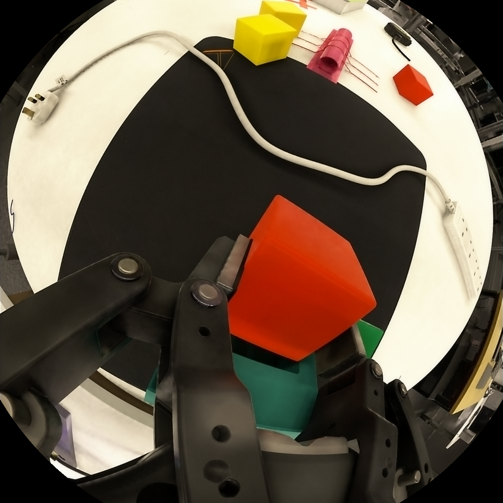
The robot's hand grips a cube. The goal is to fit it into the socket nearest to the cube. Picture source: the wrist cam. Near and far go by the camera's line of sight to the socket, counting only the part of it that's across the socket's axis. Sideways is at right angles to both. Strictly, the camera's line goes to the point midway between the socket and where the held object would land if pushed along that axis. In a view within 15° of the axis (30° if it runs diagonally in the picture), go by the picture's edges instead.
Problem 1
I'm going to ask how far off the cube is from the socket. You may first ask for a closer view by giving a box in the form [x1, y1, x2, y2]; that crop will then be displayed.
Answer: [170, 180, 420, 430]
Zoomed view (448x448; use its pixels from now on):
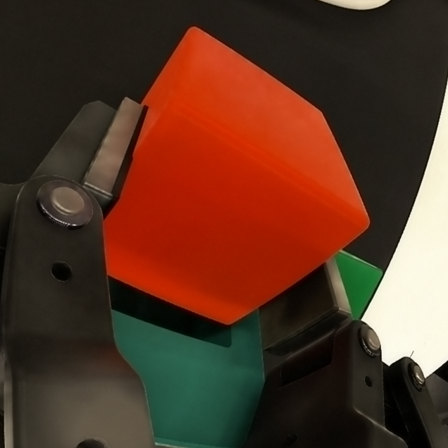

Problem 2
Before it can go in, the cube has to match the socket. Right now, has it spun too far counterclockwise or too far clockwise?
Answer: clockwise

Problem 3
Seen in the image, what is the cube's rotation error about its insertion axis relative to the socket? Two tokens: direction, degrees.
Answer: clockwise 2

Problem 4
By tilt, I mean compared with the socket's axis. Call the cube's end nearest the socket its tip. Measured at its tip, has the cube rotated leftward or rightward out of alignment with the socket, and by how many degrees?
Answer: Leftward, 3°

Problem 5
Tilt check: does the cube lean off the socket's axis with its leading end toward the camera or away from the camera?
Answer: away

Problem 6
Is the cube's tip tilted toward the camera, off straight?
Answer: No.

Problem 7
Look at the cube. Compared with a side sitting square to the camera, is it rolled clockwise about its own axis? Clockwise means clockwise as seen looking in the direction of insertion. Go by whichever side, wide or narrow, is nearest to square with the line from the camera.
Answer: no

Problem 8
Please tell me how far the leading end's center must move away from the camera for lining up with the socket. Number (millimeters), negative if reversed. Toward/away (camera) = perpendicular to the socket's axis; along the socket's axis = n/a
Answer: -6

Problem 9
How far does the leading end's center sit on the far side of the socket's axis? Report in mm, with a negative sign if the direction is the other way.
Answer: +6

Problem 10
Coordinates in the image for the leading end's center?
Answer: (166, 229)

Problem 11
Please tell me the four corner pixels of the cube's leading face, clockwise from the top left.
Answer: (114, 145), (231, 209), (228, 328), (64, 256)

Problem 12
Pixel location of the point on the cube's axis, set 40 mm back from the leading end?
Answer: (250, 137)

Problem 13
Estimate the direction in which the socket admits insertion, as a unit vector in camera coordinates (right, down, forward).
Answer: [-0.47, 0.75, 0.47]

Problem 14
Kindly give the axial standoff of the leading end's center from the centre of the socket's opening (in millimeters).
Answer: 2 mm

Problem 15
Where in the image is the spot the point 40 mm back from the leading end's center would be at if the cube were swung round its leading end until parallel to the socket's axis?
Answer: (246, 130)

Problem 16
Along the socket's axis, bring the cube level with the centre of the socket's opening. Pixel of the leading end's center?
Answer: (162, 234)

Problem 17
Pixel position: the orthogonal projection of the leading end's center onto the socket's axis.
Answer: (162, 245)

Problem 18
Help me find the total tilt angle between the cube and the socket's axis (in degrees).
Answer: 4 deg
